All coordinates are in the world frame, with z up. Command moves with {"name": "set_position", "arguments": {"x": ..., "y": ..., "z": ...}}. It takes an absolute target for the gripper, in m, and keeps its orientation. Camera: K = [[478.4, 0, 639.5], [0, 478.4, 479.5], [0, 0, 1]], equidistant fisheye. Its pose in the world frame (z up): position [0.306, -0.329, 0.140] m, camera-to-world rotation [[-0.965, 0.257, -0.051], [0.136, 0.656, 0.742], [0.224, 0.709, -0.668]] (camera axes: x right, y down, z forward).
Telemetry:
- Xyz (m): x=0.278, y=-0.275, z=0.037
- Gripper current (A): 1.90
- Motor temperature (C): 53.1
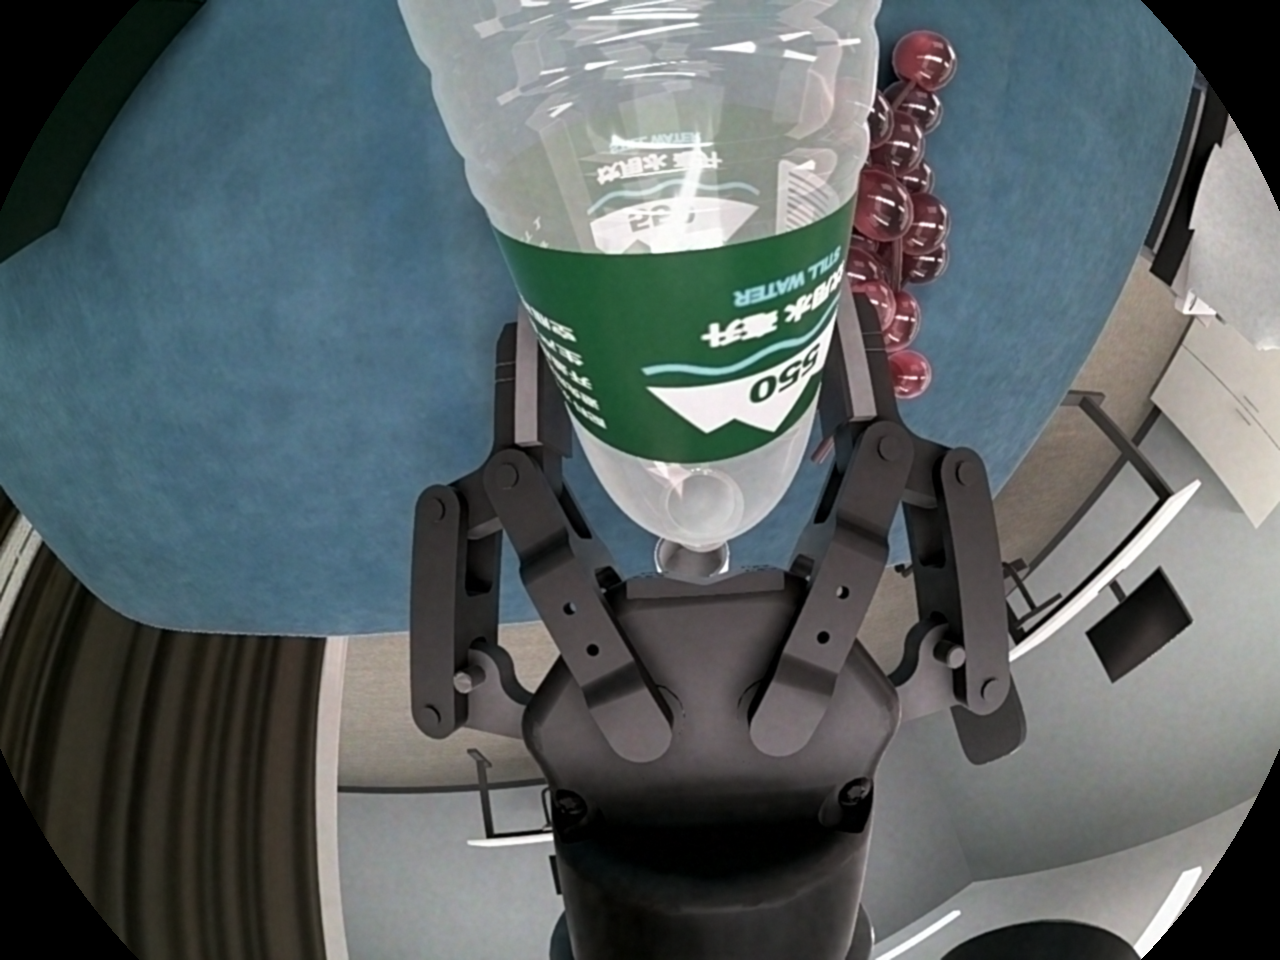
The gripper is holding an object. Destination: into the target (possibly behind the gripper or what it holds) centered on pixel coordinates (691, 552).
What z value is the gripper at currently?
0.037
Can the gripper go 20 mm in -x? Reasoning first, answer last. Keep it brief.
Now at x=0.278, y=-0.275, z=0.037
Move by x=-0.020, y=0.000, z=0.000
x: 0.278 - 0.020 = 0.258
y: -0.275 + 0.000 = -0.275
z: 0.037 + 0.000 = 0.037
Answer: {"name": "set_position", "arguments": {"x": 0.258, "y": -0.275, "z": 0.037}}
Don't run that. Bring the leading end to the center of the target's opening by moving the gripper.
{"name": "set_position", "arguments": {"x": 0.285, "y": -0.264, "z": 0.043}}
